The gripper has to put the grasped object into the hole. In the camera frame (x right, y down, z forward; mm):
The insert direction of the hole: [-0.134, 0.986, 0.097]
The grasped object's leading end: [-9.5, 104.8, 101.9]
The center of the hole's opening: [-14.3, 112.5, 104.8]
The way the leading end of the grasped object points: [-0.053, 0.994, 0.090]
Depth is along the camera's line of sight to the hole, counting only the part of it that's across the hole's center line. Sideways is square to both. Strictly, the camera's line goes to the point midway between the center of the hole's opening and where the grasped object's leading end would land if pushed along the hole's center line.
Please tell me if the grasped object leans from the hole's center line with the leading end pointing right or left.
Right

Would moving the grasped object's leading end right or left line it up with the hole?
Left

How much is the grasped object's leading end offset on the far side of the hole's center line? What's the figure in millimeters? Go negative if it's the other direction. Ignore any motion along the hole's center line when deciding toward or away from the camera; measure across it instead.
-2
